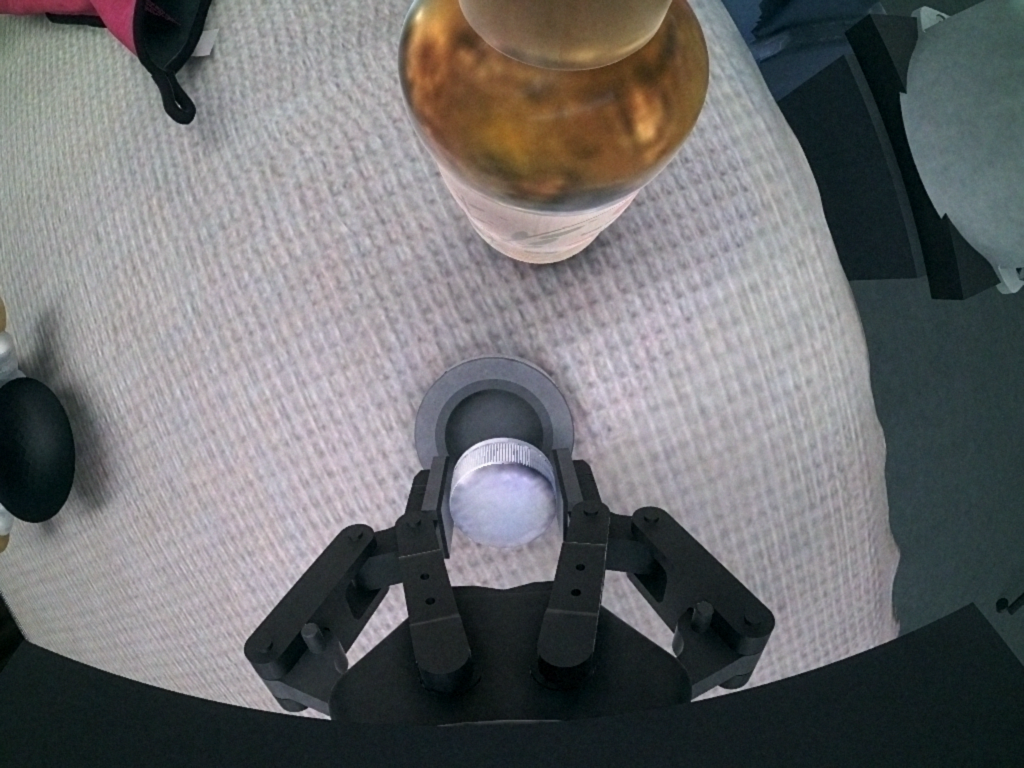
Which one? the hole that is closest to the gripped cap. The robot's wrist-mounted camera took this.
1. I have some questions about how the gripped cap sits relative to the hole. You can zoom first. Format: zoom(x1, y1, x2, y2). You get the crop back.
zoom(360, 350, 610, 600)
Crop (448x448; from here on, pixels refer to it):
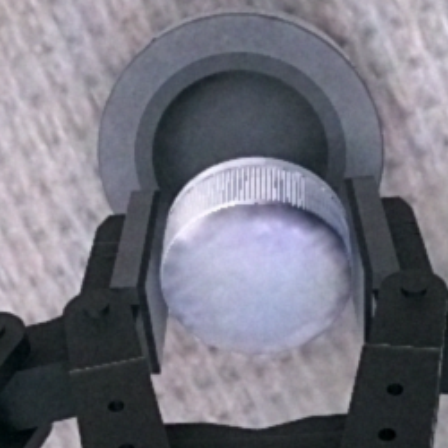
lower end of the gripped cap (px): (257, 236)
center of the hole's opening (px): (240, 157)
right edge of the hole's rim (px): (328, 164)
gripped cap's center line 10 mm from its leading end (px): (257, 263)
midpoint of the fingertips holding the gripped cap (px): (255, 232)
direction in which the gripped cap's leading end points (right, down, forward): [-0.01, -0.37, 0.93]
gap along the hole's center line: 19.9 mm
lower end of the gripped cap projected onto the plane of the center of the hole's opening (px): (258, 208)
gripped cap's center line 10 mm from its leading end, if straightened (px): (256, 253)
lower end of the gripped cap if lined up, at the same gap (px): (237, 181)
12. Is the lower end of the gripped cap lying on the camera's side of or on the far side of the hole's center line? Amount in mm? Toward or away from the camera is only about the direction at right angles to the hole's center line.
far side, 12.3 mm
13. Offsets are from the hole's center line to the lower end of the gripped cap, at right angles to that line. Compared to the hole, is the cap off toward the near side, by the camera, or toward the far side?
Toward the far side, 12.3 mm.
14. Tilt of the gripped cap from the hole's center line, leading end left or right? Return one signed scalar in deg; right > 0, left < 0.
-1
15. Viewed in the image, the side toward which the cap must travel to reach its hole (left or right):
Left
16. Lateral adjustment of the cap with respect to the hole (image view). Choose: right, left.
Left
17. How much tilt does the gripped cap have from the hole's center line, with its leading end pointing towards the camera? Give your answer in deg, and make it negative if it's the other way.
13
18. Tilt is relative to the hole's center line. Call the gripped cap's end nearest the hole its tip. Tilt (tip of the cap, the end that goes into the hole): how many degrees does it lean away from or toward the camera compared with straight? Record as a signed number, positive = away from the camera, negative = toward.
-13°
